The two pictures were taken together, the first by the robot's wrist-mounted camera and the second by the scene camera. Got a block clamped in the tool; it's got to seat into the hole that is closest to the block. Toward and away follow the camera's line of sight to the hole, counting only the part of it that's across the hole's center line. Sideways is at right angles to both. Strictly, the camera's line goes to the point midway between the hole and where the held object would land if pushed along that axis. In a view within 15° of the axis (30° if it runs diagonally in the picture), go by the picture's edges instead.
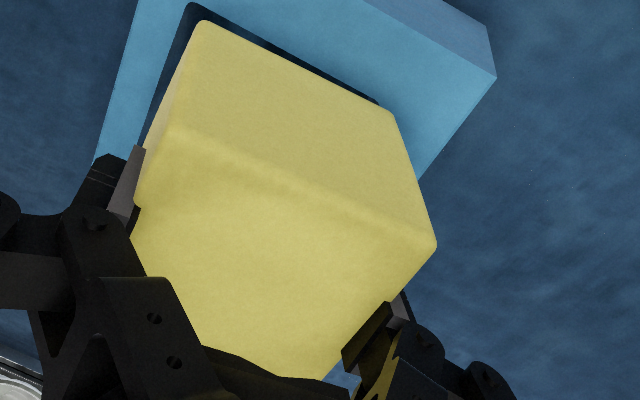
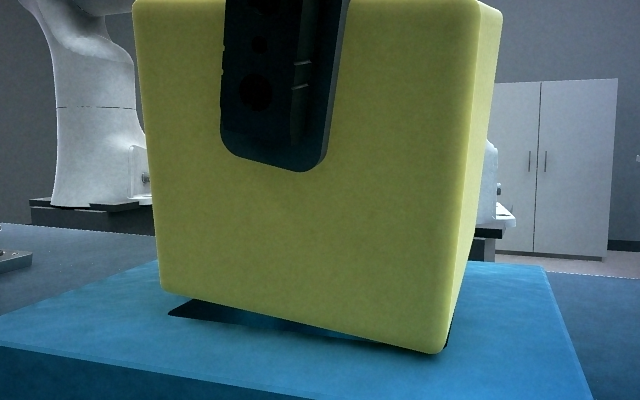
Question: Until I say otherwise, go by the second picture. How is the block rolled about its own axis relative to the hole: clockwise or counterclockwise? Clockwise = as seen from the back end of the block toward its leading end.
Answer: clockwise
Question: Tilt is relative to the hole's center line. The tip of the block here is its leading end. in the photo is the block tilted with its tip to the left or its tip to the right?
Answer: left
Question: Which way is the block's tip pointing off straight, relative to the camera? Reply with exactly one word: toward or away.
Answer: away
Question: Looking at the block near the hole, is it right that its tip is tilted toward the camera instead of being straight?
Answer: No
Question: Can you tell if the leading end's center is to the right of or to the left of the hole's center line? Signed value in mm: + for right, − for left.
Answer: 0.3
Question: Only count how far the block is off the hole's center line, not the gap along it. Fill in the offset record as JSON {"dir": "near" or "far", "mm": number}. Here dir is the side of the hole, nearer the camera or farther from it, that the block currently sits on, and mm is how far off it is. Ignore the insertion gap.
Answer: {"dir": "near", "mm": 5.9}
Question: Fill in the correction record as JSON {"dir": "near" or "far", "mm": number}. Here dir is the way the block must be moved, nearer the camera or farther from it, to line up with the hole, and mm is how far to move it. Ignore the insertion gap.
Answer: {"dir": "far", "mm": 5.9}
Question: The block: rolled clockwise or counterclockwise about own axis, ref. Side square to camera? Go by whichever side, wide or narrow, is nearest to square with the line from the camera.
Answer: clockwise
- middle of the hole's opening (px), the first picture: x=247, y=133
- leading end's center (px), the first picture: x=256, y=149
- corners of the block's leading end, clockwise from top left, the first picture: x=200, y=14, x=394, y=112, x=298, y=250, x=126, y=185
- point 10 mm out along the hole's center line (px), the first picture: x=240, y=146
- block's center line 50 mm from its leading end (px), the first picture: x=248, y=242
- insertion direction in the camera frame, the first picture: [0.16, -0.58, 0.80]
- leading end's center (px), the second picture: x=336, y=261
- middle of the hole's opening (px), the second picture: x=335, y=288
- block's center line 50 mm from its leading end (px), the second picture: x=341, y=85
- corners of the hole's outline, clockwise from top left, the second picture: x=162, y=315, x=275, y=254, x=464, y=269, x=445, y=351
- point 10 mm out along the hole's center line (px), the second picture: x=335, y=256
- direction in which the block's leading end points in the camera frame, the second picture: [-0.02, 0.94, 0.33]
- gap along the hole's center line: 9.9 mm
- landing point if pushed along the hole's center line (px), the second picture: x=336, y=294
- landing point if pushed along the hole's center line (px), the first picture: x=263, y=136
